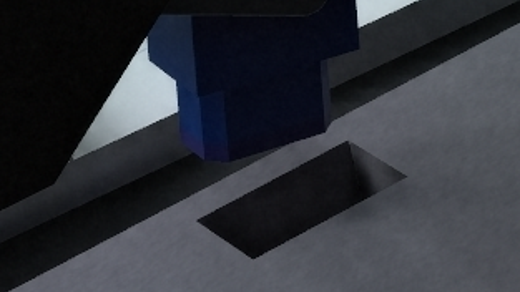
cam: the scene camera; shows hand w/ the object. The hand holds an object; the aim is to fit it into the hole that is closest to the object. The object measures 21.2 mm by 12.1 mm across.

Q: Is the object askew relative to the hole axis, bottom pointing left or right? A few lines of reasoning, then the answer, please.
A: Bottom at (260, 135)
10 mm back along its center line: (254, 57)
If it were straight, that would be at (242, 62)
The difference has a component of 13.4 px right
At about 8.74 px/mm, that's 13.4 / 8.74 = 1.5 mm
Its top leans asin(1.5 / 10) = 9° that way, so its bottom points left
So: Left
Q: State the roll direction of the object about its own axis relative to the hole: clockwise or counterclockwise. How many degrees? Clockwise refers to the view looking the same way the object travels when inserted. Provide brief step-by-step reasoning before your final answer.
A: Across its bottom, its midline runs from (196, 154) to (323, 116)
Matched to the hole, that would run from (198, 156) to (321, 114)
So it's rolled about 3° clockwise
So: Clockwise, 3°
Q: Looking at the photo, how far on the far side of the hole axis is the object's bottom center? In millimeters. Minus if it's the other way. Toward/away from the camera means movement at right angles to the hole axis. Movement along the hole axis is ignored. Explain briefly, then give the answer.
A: Bottom at (260, 135), hole at (301, 198)
Gap along the axis ≈ 8.3 mm
Pushed straight in, it lands at (276, 195)
Its miss has a component of 9.6 px away from the camera
Scale that way ≈ 4.41 px/mm
Offset = 9.6 / 4.41 = 2.2 mm
So: 2.2
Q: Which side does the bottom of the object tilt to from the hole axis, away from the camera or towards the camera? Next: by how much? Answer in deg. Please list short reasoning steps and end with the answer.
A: If it were straight, the object would be seen about 60° from end-on
It's seen about 64° from end-on
Its top leans 64 - 60 = 4° away from the camera, so its bottom points towards the camera
So: Towards, 4°
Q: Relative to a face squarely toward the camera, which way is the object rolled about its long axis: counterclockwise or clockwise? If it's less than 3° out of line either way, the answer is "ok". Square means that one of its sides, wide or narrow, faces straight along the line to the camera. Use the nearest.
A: Counterclockwise
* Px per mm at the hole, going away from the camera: 4.4
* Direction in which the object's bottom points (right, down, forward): [0.05, 0.88, 0.47]
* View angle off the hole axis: 59°
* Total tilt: 10°
